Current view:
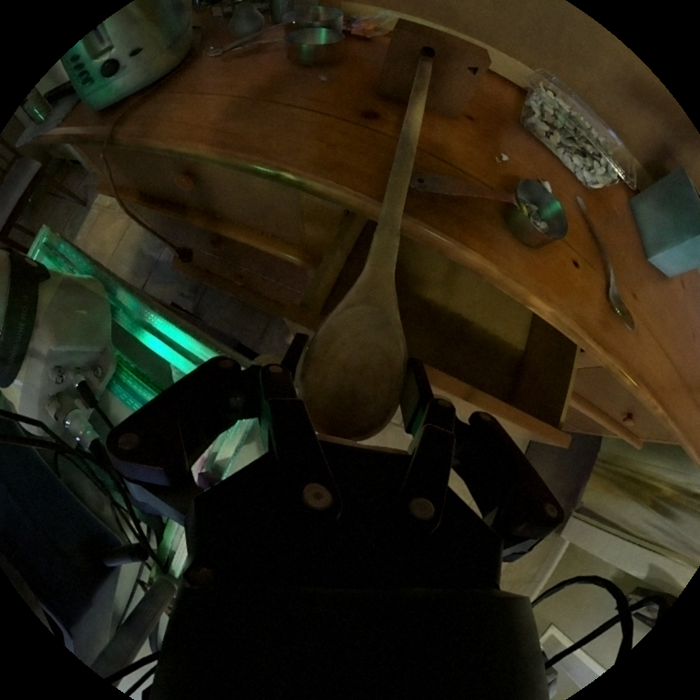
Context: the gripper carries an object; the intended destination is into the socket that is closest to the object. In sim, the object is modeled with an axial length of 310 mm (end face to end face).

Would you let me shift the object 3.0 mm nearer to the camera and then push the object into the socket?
No. Tilt the object's back end 8 degrees nearer to the camera, pivoting on its leading end. Then make that move, and slide it straight in.
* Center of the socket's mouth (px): (427, 52)
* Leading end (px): (426, 59)
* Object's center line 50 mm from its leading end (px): (420, 86)
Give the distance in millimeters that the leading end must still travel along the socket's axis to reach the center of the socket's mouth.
Hard to tell at this size: roughly 0 to 22 mm. A closer look would settle it.
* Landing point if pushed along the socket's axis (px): (426, 54)
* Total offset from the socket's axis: 3.0 mm
